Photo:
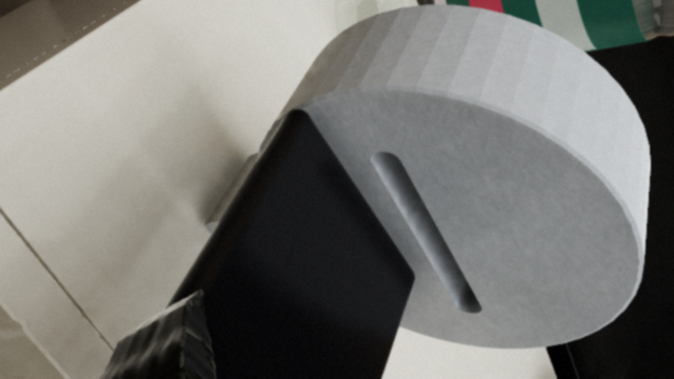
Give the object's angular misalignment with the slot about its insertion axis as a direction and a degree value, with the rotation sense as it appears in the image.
anticlockwise 2 deg
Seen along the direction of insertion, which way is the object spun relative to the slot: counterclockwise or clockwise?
It's spun counterclockwise.
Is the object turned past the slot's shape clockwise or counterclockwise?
counterclockwise
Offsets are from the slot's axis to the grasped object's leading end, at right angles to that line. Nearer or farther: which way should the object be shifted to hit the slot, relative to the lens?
Farther
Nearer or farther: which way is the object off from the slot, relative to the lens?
Nearer
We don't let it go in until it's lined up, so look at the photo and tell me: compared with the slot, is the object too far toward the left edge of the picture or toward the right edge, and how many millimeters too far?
Toward the left edge, 25.6 mm
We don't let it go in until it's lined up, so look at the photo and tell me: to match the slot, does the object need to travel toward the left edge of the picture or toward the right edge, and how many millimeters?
Toward the right edge, 25.6 mm
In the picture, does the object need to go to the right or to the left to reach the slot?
It needs to go to the right.
